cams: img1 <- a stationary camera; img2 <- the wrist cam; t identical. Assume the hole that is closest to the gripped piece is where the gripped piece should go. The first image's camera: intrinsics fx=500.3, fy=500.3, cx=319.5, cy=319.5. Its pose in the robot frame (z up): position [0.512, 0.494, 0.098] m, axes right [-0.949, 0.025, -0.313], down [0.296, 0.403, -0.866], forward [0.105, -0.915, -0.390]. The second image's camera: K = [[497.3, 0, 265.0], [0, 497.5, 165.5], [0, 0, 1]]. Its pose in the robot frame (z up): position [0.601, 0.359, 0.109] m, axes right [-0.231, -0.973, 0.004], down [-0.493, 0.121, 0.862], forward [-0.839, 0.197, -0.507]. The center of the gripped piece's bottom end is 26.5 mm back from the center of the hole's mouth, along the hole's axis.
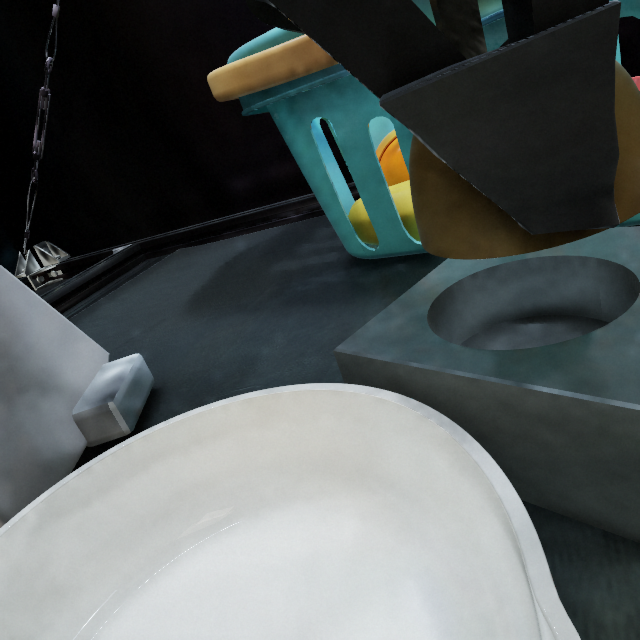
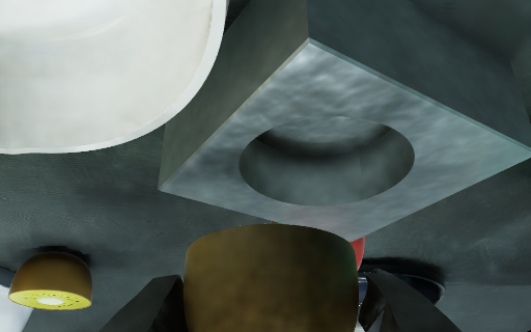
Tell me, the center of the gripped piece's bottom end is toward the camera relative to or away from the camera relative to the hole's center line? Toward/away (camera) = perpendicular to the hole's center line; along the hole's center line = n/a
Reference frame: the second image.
Away

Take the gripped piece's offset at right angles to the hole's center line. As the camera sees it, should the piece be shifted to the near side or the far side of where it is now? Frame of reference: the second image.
the near side

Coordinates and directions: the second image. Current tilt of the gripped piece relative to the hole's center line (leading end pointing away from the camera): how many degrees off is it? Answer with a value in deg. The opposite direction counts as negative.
0.5

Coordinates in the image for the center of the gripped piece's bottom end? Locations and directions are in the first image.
(529, 217)

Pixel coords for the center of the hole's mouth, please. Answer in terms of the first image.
(524, 297)

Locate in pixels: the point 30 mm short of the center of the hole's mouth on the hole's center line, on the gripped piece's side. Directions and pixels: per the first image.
(505, 186)

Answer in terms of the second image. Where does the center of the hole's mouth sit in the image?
(324, 168)

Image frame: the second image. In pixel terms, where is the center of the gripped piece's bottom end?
(269, 255)

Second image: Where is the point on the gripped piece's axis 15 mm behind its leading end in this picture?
(270, 310)

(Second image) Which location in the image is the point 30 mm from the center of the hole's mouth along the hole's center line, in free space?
(331, 264)

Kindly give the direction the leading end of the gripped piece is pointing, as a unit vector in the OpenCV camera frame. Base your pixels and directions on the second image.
[-0.02, -0.86, 0.52]

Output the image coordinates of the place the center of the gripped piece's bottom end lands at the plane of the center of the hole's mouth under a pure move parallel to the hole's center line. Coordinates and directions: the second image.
(268, 172)

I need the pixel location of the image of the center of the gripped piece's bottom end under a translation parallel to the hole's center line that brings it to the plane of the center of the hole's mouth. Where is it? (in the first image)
(546, 324)
